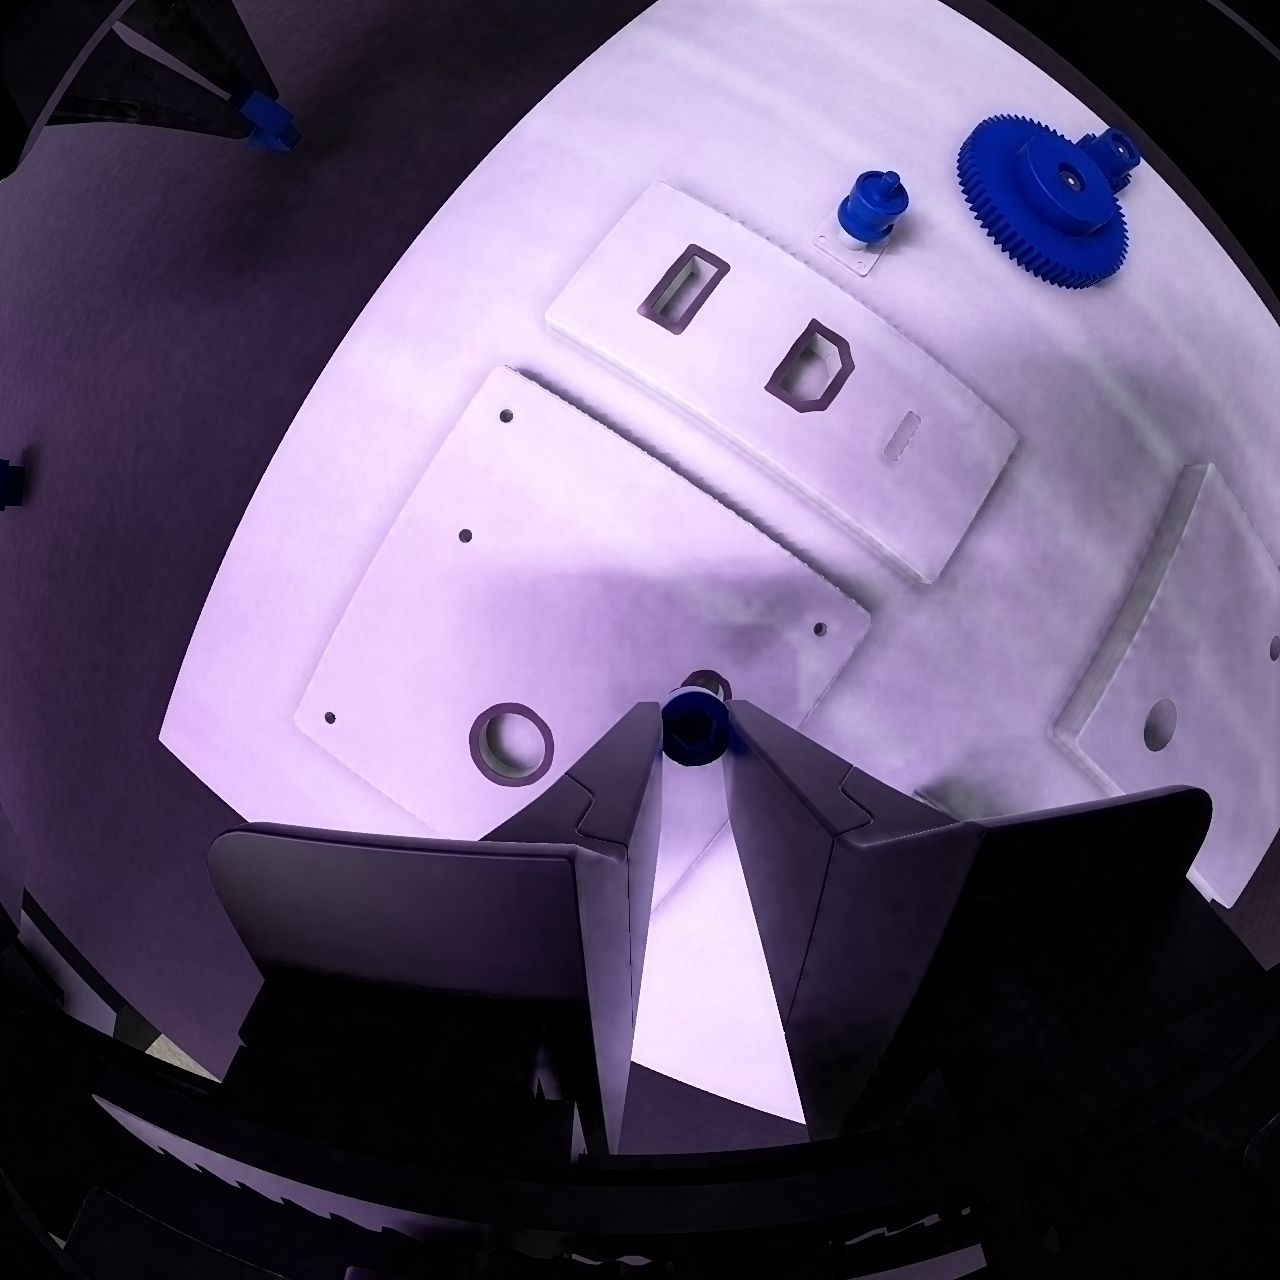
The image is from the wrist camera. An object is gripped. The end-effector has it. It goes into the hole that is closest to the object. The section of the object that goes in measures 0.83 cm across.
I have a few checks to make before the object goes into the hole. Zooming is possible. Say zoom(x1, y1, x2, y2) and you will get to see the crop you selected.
zoom(630, 640, 800, 810)
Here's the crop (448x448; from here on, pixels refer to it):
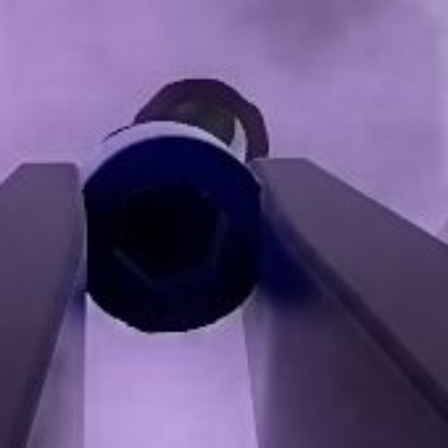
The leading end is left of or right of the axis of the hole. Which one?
left
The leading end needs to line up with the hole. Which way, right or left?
right
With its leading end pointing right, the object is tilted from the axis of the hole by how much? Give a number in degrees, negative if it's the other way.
-1.1
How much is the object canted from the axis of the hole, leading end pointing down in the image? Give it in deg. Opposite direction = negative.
6.2
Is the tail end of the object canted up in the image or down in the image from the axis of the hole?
up
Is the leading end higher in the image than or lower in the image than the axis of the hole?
higher
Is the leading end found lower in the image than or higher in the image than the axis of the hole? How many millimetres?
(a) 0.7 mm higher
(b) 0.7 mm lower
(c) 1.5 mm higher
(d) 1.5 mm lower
c
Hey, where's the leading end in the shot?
(140, 174)
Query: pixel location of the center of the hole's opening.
(198, 148)
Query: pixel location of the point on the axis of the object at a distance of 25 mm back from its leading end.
(167, 227)
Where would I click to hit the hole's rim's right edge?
(247, 148)
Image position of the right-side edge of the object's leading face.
(191, 174)
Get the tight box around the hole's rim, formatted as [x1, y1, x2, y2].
[150, 101, 247, 196]
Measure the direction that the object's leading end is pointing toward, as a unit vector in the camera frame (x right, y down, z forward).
[0.00, -0.03, 1.00]
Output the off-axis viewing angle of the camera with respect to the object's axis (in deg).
9.0 degrees
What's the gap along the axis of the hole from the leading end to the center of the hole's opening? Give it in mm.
Hard to tell when looking along the axis: roughly 4 to 19 mm. A side view would help.
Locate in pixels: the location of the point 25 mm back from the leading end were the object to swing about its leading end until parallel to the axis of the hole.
(159, 268)
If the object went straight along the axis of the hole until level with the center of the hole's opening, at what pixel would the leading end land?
(131, 132)
